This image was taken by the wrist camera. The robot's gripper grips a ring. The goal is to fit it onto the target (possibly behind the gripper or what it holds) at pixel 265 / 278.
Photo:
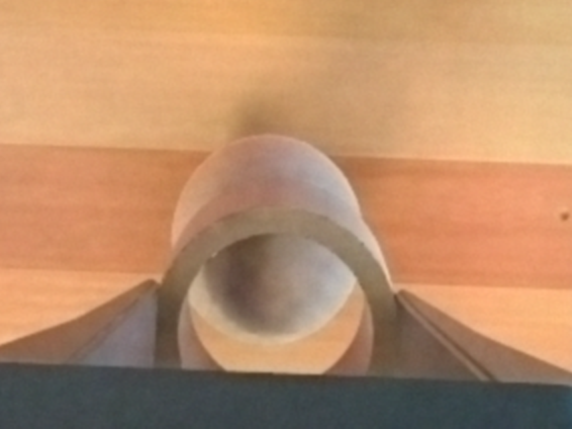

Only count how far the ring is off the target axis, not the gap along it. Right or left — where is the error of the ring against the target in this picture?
Right
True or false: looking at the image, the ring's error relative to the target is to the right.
True
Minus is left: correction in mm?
-2 mm
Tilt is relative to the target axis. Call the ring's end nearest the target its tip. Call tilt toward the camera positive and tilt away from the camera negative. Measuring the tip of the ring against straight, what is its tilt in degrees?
-3°
